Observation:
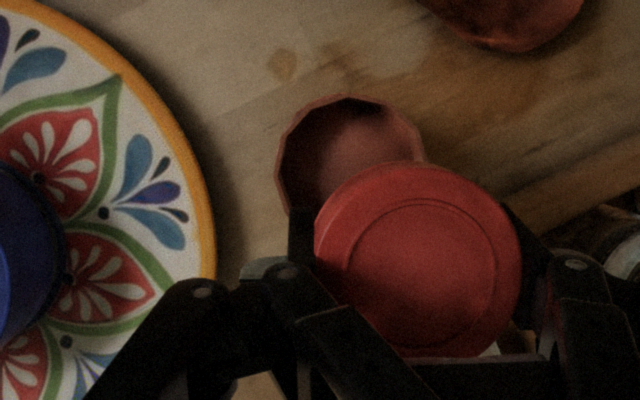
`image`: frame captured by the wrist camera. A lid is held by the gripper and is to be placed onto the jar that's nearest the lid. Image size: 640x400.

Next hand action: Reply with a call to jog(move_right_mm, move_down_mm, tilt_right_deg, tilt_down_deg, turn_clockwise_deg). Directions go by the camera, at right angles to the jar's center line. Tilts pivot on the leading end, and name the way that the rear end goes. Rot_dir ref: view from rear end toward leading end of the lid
jog(-14.0, -23.0, -1, 1, 0)
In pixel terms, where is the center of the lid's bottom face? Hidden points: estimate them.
[404, 257]
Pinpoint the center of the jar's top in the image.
[351, 172]
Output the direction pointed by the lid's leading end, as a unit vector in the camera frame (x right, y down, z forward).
[-0.04, -0.12, 0.99]
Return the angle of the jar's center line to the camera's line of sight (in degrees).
7.1°
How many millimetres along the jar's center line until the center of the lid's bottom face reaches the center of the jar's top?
Hard to tell from nearly end-on: roughly 16 to 34 mm. A look from the side would settle it.
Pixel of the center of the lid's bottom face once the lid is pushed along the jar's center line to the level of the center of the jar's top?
[393, 242]
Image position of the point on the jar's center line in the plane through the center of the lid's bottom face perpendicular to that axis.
[357, 178]
